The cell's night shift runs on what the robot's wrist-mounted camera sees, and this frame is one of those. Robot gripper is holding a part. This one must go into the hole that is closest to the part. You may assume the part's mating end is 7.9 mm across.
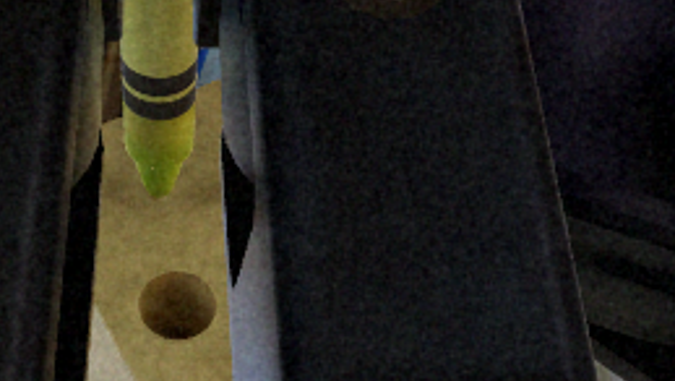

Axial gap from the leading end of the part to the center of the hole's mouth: 2 mm
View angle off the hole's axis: 32°
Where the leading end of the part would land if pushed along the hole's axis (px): (158, 202)
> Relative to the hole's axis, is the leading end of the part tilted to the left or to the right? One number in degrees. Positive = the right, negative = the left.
0
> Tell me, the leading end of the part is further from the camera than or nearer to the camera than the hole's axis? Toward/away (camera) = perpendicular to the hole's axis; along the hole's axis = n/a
Further
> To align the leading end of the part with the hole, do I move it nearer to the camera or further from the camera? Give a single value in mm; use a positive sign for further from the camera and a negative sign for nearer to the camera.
-14
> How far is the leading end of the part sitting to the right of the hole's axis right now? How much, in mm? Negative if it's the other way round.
-2
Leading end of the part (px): (158, 190)
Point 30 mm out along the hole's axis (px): (182, 128)
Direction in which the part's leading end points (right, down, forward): [0.00, 0.71, 0.70]
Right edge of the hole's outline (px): (216, 305)
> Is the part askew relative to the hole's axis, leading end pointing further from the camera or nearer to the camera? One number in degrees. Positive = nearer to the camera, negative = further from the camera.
-1
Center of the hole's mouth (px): (177, 304)
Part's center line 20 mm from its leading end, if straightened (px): (159, 75)
